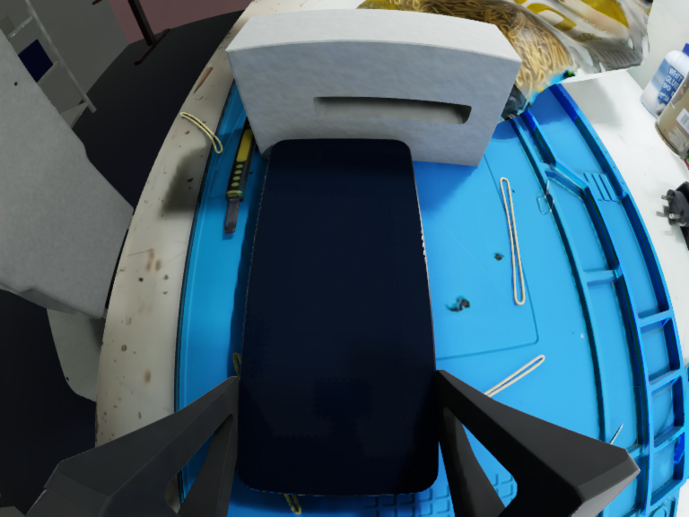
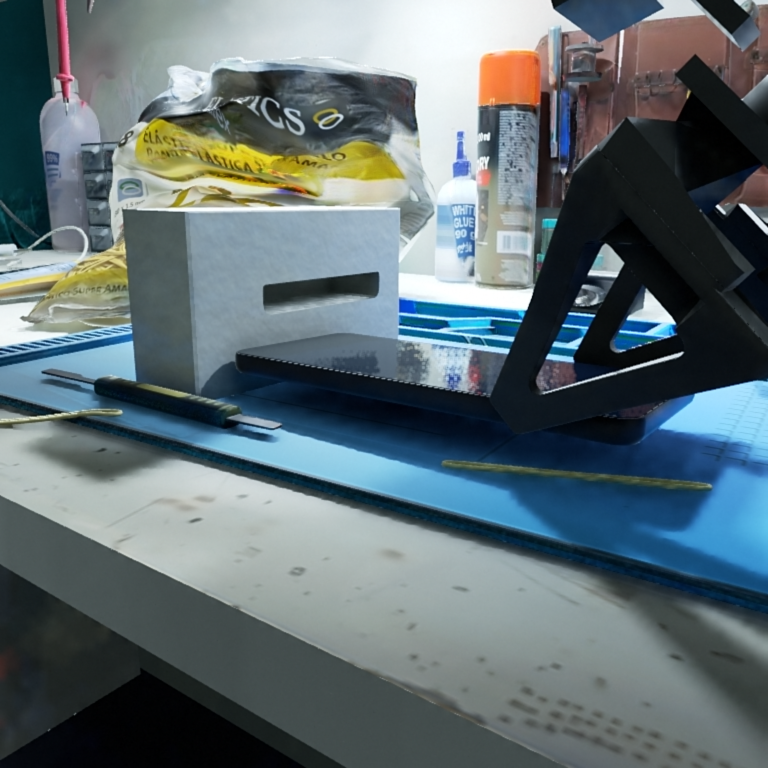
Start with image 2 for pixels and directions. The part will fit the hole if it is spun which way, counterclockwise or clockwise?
counterclockwise
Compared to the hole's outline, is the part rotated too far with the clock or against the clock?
with
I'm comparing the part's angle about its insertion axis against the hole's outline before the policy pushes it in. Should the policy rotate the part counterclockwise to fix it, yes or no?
Yes.
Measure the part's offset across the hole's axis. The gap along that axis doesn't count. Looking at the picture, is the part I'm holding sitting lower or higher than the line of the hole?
lower
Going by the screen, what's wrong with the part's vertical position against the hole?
It's low
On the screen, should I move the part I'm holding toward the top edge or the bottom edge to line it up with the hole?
top
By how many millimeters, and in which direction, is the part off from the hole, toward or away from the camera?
20.9 mm toward the camera
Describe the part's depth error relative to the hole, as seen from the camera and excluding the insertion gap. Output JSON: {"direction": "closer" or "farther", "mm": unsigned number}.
{"direction": "closer", "mm": 20.9}
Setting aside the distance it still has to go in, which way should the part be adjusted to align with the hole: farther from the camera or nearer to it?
Farther
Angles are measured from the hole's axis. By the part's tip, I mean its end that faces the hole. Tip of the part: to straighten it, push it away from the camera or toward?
Away
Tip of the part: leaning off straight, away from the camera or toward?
Toward
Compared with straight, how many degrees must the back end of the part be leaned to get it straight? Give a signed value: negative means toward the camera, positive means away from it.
-3°
